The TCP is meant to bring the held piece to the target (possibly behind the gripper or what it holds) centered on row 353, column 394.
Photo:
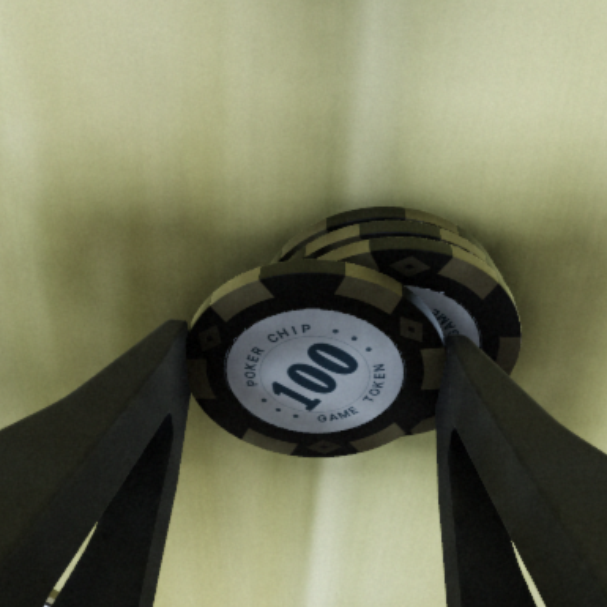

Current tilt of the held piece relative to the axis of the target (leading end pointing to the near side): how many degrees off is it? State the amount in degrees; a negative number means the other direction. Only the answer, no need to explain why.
0
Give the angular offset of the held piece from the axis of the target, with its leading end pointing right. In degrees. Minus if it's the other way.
0
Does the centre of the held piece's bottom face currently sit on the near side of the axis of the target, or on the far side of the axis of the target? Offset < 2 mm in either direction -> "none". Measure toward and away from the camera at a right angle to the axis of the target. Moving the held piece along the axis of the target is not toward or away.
none
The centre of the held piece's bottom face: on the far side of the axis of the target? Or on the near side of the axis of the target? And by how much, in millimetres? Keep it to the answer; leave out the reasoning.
Far side, 0.7 mm
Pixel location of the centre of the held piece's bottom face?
(315, 362)
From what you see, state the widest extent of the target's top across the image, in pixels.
259 px
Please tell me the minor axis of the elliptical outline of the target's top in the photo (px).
188 px
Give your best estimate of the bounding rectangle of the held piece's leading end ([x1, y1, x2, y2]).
[186, 258, 445, 443]
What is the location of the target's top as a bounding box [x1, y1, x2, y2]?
[264, 248, 522, 437]
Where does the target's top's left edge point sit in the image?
(263, 355)
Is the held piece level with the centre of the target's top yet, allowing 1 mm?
Yes
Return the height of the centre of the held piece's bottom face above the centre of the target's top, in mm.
0.7 mm
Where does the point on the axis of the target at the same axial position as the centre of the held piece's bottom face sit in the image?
(394, 357)
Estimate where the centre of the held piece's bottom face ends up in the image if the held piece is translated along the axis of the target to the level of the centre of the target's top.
(315, 358)
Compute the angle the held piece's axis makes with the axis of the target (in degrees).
0°
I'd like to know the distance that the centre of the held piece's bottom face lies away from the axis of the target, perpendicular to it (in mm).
12.2 mm
